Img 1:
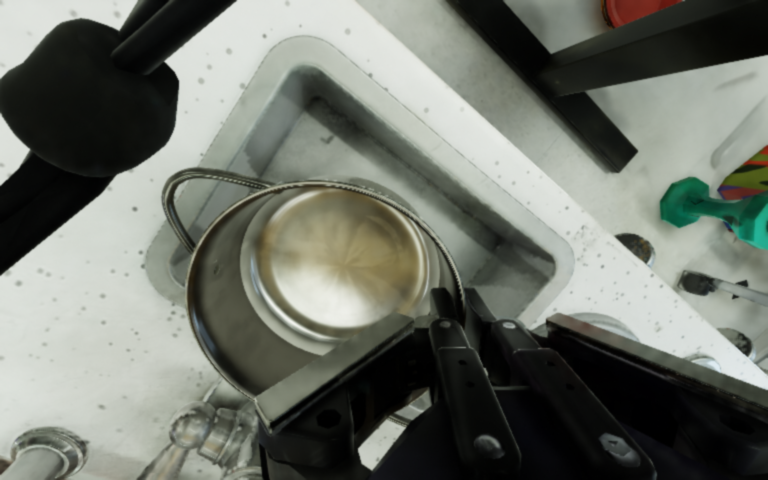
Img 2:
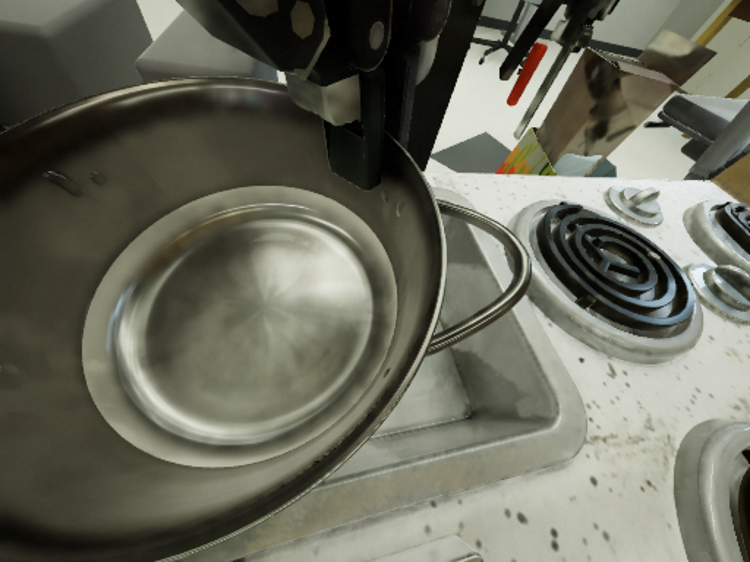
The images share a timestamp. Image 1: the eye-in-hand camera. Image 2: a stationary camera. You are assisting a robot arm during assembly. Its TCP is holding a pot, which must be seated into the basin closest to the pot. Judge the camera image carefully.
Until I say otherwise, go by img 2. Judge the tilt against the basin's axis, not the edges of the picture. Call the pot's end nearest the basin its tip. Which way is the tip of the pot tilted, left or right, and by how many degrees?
Right, 6.2 degrees
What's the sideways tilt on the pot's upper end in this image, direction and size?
Left, 6.2°
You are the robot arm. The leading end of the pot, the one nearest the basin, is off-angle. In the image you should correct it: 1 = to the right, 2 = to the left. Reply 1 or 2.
2
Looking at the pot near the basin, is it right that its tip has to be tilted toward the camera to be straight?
Yes
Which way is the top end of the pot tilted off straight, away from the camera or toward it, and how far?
Toward the camera, 6.5 degrees
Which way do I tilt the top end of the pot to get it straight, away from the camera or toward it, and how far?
Away from the camera, 6.5 degrees
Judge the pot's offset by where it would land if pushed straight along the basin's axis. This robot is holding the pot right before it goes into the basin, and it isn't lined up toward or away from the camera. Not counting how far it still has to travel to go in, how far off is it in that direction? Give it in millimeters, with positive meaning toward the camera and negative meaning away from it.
+4 mm
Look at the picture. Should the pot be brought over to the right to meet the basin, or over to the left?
right
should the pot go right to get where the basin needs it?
yes
